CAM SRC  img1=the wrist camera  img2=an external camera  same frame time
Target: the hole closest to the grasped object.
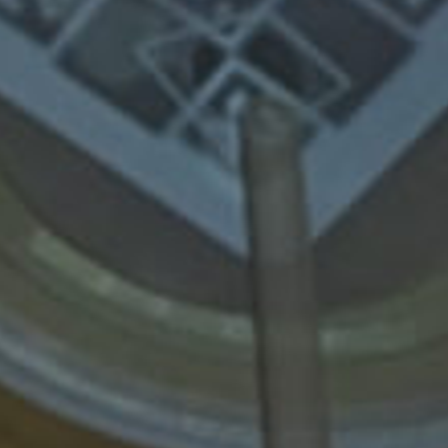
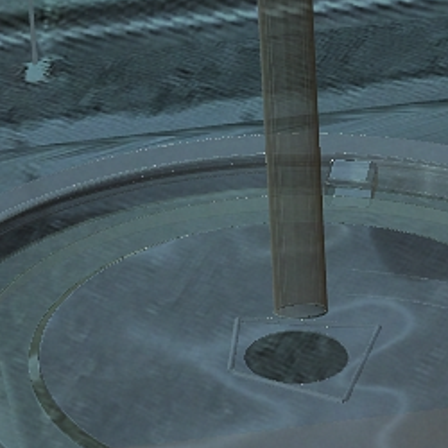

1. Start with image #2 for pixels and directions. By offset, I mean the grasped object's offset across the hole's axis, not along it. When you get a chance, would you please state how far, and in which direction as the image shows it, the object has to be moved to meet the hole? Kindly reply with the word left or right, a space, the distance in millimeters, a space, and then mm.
right 0.9 mm
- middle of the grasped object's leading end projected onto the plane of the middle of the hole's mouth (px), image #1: [271, 104]
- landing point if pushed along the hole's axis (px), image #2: [301, 334]
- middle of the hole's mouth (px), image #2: [310, 352]
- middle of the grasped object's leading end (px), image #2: [301, 312]
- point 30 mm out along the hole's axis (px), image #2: [301, 103]
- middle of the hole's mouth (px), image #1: [233, 85]
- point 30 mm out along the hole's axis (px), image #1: [183, 249]
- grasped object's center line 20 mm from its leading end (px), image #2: [291, 132]
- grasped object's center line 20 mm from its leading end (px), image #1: [279, 250]
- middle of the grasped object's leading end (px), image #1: [267, 118]

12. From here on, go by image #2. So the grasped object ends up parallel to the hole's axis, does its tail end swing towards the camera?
yes

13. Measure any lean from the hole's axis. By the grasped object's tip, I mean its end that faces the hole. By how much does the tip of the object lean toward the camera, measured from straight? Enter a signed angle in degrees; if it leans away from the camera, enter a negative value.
14°

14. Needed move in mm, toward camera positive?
4.0 mm

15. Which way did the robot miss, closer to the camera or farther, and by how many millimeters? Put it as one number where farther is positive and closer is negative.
+4.0 mm

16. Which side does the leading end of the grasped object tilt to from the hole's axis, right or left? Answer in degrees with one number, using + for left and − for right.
-1

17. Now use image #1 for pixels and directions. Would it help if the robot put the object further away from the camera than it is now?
No

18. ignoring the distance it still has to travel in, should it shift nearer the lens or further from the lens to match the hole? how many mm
nearer the lens, 0.8 mm
